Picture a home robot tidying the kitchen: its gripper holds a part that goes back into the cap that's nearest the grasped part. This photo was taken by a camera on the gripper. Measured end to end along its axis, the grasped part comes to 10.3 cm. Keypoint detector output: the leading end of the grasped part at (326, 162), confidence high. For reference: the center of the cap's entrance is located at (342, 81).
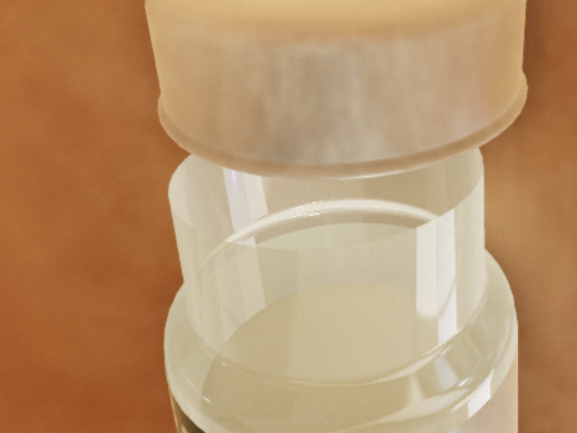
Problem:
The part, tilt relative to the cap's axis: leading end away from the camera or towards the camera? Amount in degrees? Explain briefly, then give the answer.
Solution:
Leading end at (326, 162)
30 mm back along its center line: (346, 371)
If it were straight, that would be at (341, 352)
The difference has a component of 20.5 px towards the camera
At about 6.14 px/mm, that's 20.5 / 6.14 = 3.3 mm
Its rear end leans asin(3.3 / 30) = 6° that way, so its leading end points away from the camera
Answer: away, 6°
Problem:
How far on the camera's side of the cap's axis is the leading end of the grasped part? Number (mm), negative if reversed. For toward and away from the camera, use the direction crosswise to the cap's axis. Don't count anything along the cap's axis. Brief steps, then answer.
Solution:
Leading end at (326, 162), cap at (342, 81)
Gap along the axis ≈ 9.2 mm
Pushed straight in, it lands at (321, 90)
Its miss has a component of 7.2 px towards the camera
Scale that way ≈ 3.73 px/mm
Offset = 7.2 / 3.73 = 1.9 mm
Answer: 1.9
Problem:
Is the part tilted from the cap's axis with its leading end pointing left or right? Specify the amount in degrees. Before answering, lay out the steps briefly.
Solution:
Leading end at (326, 162)
30 mm back along its center line: (346, 371)
If it were straight, that would be at (341, 352)
The difference has a component of 4.1 px right
At about 7.52 px/mm, that's 4.1 / 7.52 = 0.5 mm
Its rear end leans asin(0.5 / 30) = 1° that way, so its leading end points left
Answer: left, 1°
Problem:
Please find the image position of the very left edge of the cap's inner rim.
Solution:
(167, 94)
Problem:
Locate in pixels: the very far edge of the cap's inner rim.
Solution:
(336, 24)
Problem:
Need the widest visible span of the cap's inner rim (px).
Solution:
355 px
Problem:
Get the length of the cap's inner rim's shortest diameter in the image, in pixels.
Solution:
150 px
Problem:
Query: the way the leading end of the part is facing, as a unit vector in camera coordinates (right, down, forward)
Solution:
[-0.07, -0.95, -0.30]
